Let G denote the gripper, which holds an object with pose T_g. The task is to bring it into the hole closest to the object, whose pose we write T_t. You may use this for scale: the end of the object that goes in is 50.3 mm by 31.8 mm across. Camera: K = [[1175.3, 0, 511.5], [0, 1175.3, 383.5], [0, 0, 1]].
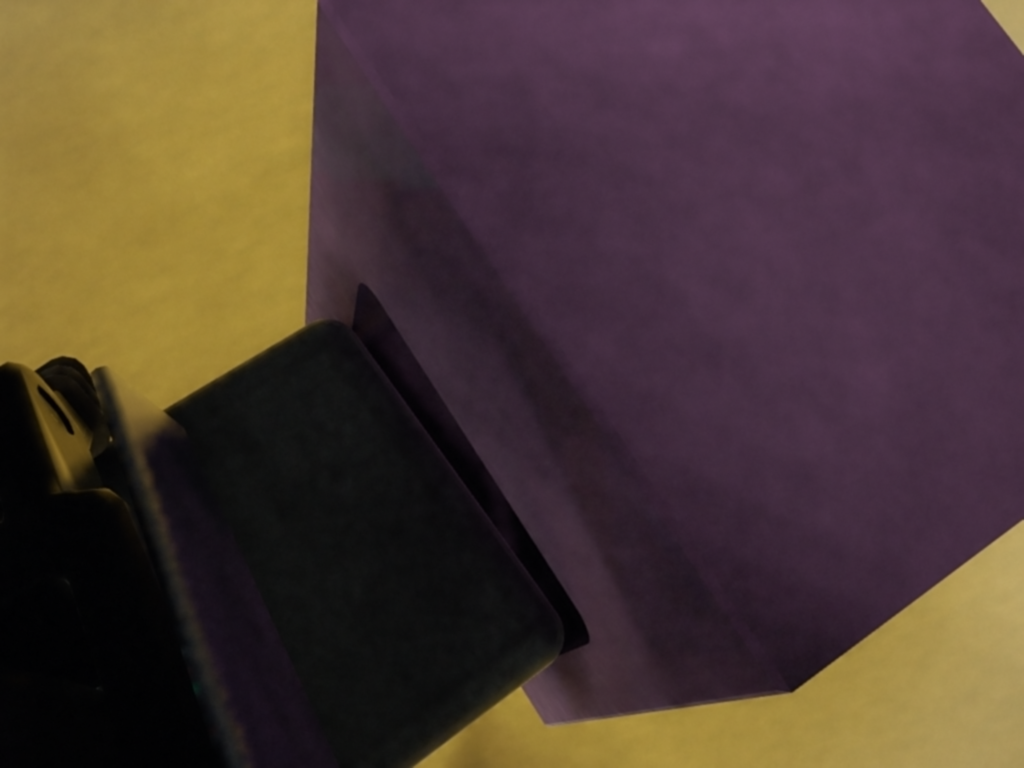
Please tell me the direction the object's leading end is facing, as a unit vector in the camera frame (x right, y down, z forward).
[0.80, -0.53, 0.29]

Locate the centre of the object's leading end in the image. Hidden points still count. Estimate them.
[446, 491]

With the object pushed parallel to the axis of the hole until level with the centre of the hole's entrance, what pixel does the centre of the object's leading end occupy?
[457, 485]

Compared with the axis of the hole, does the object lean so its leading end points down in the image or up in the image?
up

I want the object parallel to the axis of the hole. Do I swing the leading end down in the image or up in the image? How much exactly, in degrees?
down, 2.8°

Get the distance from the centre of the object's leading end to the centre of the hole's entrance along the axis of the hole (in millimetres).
2 mm

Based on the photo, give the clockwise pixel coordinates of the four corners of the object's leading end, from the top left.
[345, 306], [578, 633], [535, 654], [342, 379]

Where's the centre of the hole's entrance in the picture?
[456, 482]

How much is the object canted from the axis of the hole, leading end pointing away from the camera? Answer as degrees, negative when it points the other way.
-1.4

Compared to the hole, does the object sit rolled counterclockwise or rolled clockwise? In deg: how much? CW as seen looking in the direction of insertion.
counterclockwise, 0.7°

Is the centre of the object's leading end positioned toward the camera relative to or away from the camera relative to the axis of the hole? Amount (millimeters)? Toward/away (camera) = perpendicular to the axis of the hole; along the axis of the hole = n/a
0 mm

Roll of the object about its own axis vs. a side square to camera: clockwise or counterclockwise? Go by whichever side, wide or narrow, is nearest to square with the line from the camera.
counterclockwise

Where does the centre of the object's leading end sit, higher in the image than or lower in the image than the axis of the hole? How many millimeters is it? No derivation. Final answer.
0 mm

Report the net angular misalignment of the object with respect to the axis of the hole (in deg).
3.2°
